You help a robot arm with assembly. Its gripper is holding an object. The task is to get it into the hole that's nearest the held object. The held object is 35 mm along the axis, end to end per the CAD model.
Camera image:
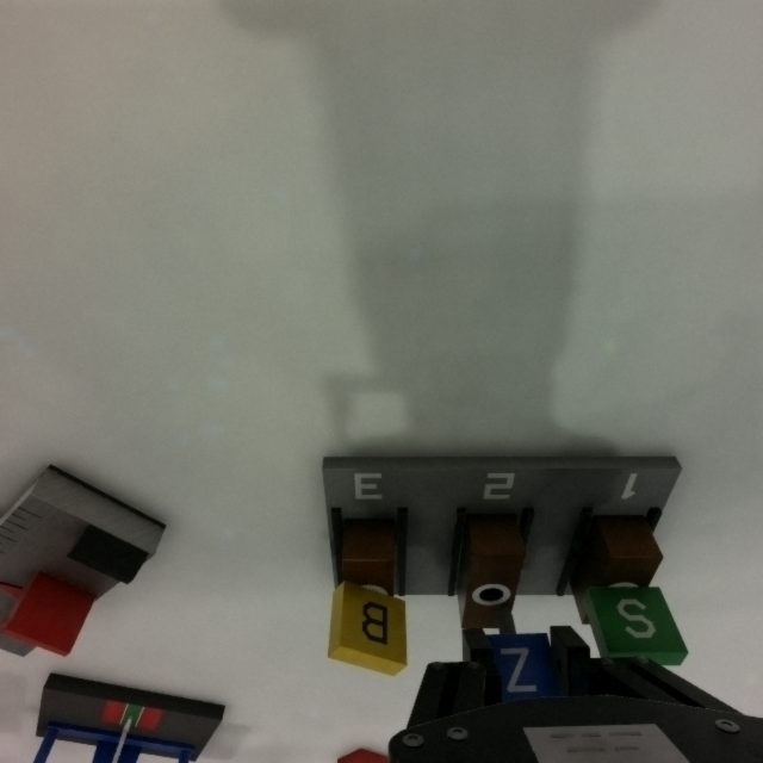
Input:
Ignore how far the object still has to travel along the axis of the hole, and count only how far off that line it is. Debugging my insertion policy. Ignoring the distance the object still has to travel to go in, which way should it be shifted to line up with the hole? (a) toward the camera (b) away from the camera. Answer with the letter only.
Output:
a
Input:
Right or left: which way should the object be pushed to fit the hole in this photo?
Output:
It should be pushed to the left.
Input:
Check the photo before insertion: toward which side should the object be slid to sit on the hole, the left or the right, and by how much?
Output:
The left, 3 mm
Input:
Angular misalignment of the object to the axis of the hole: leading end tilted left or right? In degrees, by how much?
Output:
left, 1°
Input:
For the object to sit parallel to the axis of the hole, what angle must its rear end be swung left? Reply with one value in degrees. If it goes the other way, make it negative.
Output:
1
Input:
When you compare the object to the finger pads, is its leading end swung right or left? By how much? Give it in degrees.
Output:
0°
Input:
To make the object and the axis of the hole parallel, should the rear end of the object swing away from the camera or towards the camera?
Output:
towards
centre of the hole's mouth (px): x=491, y=594
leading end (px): x=503, y=609
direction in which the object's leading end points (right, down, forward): [-0.02, -0.66, 0.75]
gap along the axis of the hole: 1 mm
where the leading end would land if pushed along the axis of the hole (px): x=502, y=606
